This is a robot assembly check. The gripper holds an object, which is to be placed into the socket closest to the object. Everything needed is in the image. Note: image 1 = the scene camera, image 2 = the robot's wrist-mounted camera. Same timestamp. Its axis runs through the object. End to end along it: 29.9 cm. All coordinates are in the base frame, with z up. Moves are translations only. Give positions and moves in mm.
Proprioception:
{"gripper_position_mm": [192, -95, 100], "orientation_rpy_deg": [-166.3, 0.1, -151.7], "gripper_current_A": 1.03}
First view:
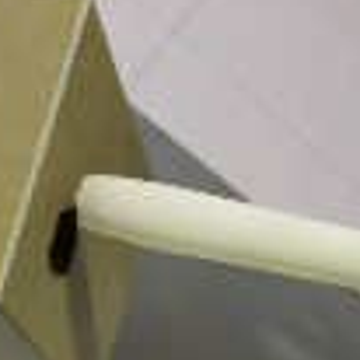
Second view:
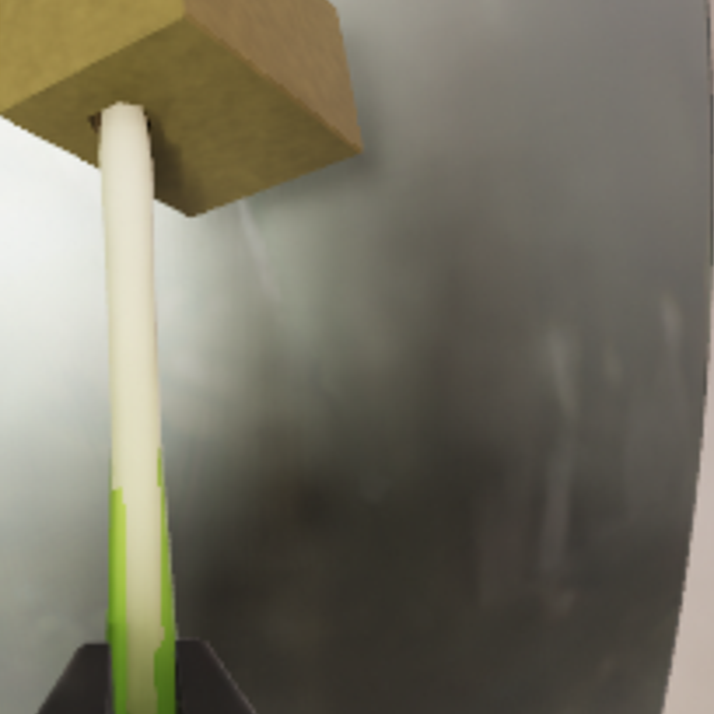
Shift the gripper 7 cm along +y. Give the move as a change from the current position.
[0, 70, 0]
